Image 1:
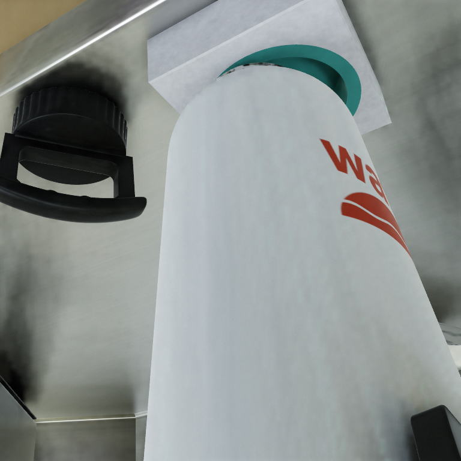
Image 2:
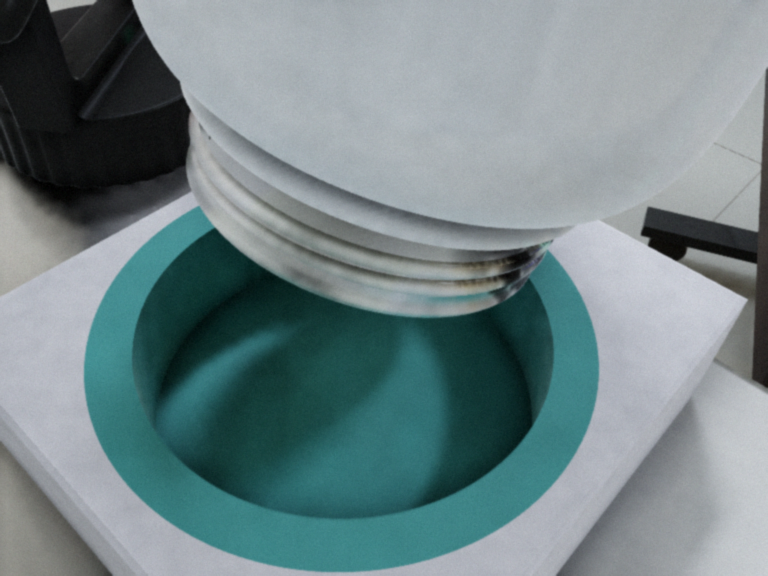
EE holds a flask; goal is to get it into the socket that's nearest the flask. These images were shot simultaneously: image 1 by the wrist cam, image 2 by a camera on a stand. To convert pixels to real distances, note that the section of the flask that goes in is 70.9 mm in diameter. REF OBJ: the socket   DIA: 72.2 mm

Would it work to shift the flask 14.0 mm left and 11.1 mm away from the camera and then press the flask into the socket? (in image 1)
Not yet. That move goes the wrong way. Tilt the flask's tail end 17.6° away from the camera, pivoting on its leading end. Move the flask 14.0 mm right and 11.1 mm away from the camera. Then push it straight in.
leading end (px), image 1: (257, 118)
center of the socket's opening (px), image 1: (281, 108)
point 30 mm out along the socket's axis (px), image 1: (290, 150)
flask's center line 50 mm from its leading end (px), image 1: (266, 175)
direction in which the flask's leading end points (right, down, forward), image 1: [-0.04, -0.67, 0.74]
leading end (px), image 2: (366, 199)
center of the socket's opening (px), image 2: (345, 324)
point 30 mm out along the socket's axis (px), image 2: (345, 188)
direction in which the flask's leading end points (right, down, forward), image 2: [-0.30, 0.75, 0.59]
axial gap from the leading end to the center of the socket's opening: 13.6 mm
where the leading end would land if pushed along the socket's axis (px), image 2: (365, 254)
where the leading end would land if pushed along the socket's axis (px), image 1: (254, 99)

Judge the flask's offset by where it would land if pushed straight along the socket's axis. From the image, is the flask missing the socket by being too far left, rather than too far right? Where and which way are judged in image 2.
No

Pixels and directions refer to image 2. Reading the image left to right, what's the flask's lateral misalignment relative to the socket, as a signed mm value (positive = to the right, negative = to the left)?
+3.4 mm

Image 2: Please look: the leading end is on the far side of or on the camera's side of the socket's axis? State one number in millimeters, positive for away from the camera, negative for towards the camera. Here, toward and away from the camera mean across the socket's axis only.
17.5

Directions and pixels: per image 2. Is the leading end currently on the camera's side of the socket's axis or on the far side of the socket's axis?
far side
